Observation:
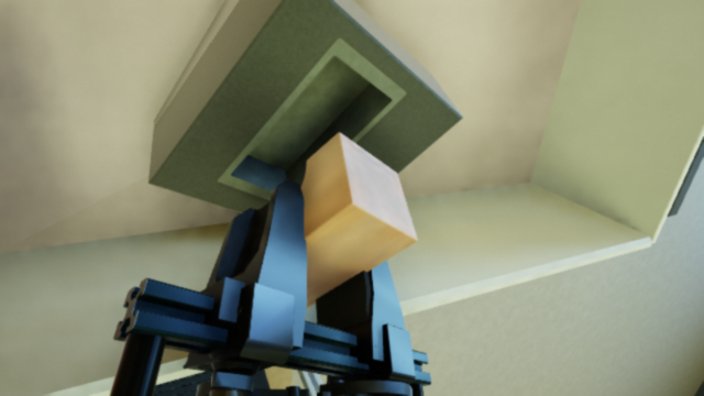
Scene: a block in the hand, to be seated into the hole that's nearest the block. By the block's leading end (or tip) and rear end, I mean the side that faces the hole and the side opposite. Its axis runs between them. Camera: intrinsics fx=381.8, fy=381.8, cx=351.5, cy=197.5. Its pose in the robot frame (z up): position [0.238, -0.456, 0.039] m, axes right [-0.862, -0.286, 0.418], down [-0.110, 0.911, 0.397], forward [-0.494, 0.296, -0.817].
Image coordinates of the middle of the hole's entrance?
[309, 138]
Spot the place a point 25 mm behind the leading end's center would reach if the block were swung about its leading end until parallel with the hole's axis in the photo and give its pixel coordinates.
[324, 259]
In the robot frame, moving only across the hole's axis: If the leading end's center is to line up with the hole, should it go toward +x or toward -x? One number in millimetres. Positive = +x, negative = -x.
0.2
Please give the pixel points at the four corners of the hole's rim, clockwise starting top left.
[334, 54], [392, 100], [291, 199], [229, 175]
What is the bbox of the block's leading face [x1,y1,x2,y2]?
[227, 130, 397, 252]
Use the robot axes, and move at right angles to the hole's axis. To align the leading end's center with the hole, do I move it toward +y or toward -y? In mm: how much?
-y, 10.7 mm
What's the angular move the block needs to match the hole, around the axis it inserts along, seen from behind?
2 degrees counterclockwise
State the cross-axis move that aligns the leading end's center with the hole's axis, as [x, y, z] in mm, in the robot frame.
[0.2, -10.7, 4.9]
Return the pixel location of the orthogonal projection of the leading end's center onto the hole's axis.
[321, 178]
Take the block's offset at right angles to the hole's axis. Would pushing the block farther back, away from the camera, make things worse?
Yes
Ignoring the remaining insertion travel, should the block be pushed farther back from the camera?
No.
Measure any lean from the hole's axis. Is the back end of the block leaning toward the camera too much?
Yes
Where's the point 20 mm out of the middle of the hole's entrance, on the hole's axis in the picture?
[320, 175]
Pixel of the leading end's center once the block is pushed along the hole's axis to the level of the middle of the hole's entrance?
[299, 160]
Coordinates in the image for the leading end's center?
[309, 201]
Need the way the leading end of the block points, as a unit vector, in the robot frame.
[-0.12, -0.45, -0.89]
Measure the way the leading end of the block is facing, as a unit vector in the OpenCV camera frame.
[-0.14, -0.75, 0.65]
